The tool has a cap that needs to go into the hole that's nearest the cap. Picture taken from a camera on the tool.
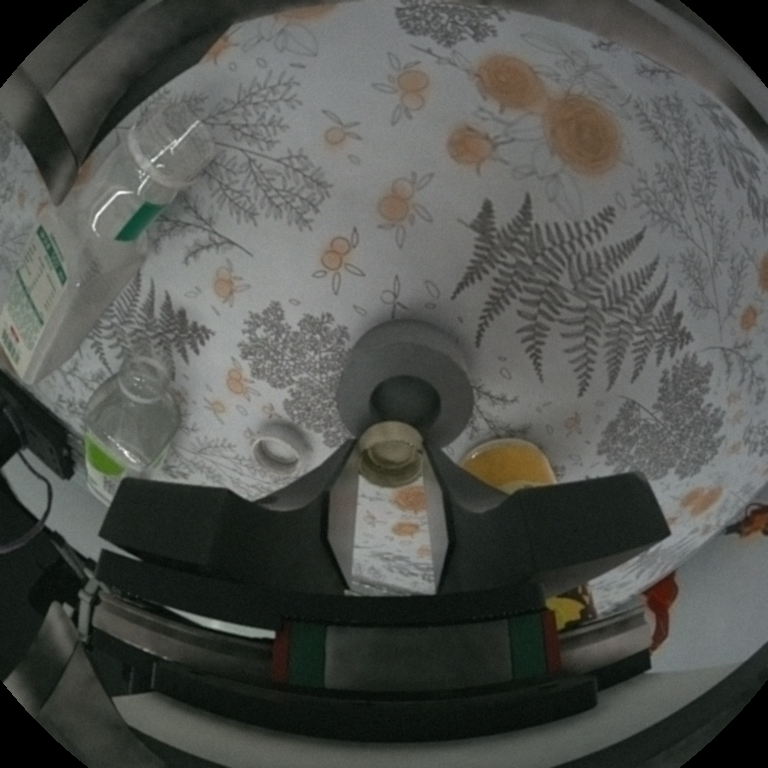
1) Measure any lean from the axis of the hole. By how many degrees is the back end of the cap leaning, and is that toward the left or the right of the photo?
3°, toward the right.
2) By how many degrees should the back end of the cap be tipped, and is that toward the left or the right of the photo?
3°, toward the left.
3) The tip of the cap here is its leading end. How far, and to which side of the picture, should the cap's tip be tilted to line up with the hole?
3° to the right
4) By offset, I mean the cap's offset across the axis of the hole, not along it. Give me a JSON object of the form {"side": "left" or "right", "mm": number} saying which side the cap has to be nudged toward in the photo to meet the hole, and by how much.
{"side": "right", "mm": 5}
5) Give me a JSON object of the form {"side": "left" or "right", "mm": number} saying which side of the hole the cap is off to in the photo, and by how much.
{"side": "left", "mm": 5}
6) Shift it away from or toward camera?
Toward
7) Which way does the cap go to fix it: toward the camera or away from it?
Toward the camera, 19 mm.
